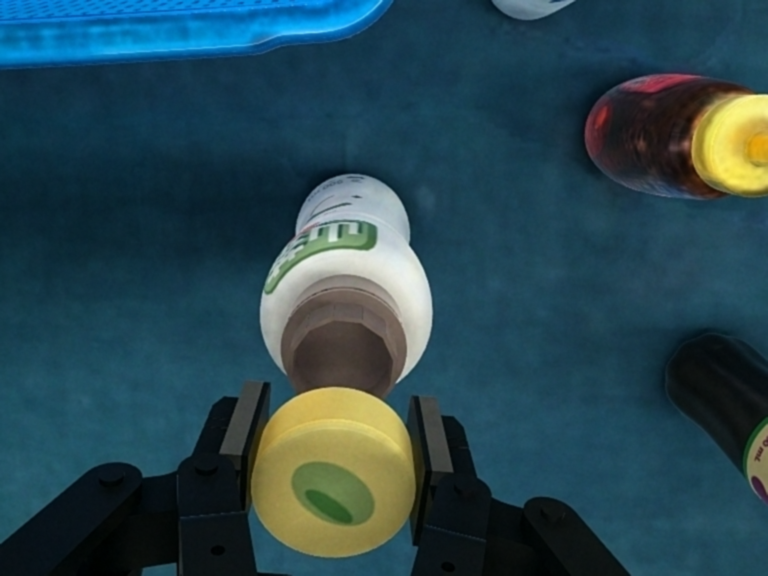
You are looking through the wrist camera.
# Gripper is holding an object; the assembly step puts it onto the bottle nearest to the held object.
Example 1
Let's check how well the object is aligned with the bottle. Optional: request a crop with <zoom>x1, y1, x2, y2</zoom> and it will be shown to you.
<zoom>110, 206, 480, 576</zoom>
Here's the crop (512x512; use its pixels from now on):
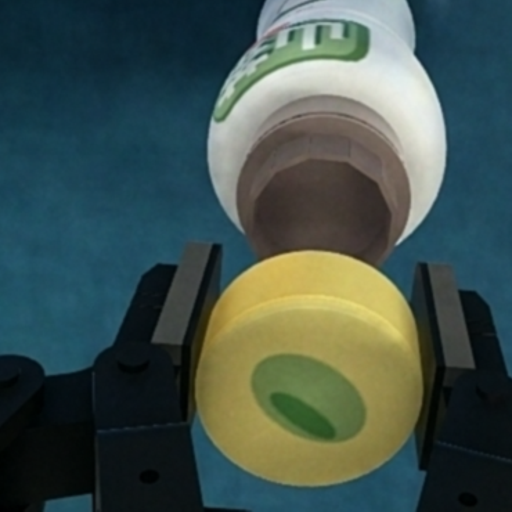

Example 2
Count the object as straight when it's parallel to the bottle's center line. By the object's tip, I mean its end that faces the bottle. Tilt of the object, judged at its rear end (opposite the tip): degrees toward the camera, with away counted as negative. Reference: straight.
-4°

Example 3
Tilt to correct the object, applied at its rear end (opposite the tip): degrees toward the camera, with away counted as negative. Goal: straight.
4°

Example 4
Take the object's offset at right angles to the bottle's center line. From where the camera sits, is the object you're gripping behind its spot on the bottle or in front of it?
Behind

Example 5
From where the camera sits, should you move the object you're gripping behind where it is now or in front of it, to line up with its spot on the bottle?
In front
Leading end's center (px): (312, 340)
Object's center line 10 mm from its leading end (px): (310, 371)
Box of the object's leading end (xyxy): [208, 248, 416, 425]
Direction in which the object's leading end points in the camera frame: [-0.03, -0.36, 0.93]
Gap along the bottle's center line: 34.5 mm
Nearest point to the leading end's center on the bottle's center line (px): (315, 296)
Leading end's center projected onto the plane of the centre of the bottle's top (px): (318, 262)
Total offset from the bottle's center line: 9.3 mm
